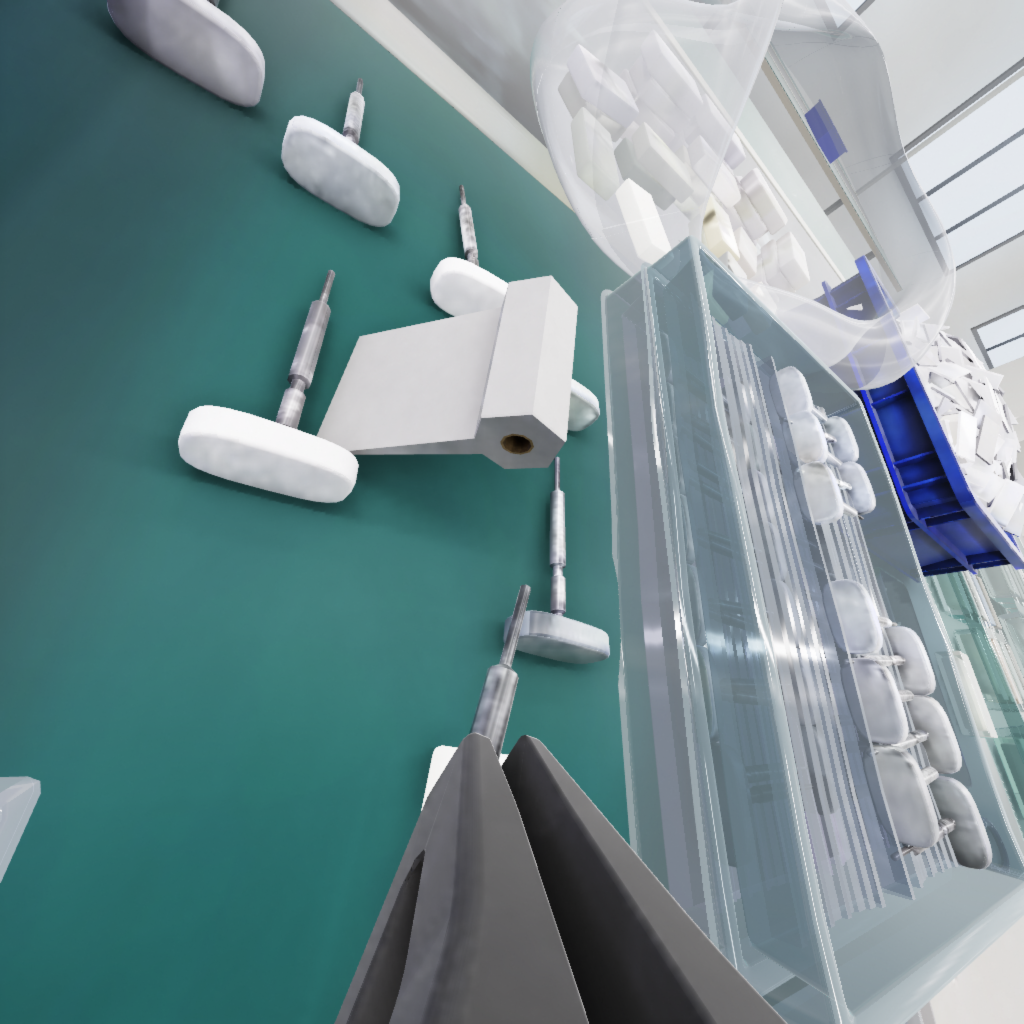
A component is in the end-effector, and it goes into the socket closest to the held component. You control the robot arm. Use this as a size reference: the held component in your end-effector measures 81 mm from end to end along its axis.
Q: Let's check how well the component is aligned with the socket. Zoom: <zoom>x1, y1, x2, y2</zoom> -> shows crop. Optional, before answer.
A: <zoom>360, 370, 770, 780</zoom>
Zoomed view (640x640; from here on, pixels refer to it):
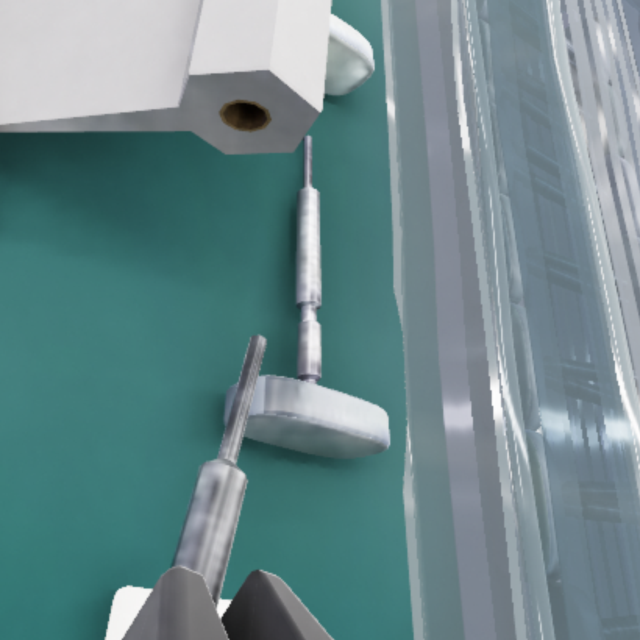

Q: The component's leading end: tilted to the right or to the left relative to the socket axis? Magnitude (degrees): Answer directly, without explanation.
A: 8 degrees right

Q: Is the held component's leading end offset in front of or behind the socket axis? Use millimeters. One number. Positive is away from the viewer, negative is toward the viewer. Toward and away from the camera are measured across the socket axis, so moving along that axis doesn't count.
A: 4.4

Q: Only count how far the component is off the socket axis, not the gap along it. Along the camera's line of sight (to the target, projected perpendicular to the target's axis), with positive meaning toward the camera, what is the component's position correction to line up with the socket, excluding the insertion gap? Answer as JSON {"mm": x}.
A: {"mm": 4.4}

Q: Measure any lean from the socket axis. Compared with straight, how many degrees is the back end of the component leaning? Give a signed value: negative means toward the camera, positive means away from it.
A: -13°

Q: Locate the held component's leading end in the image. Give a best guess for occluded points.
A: [259, 337]

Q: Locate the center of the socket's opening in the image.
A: [245, 116]

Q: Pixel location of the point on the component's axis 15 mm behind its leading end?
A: [232, 440]

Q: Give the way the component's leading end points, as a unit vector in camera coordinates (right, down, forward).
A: [0.24, -0.72, 0.65]

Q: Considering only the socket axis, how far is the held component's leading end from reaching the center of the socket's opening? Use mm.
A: 33.1 mm

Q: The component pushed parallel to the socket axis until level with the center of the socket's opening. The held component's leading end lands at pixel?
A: [282, 138]

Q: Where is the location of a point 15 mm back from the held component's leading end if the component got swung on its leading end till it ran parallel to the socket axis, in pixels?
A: [245, 451]
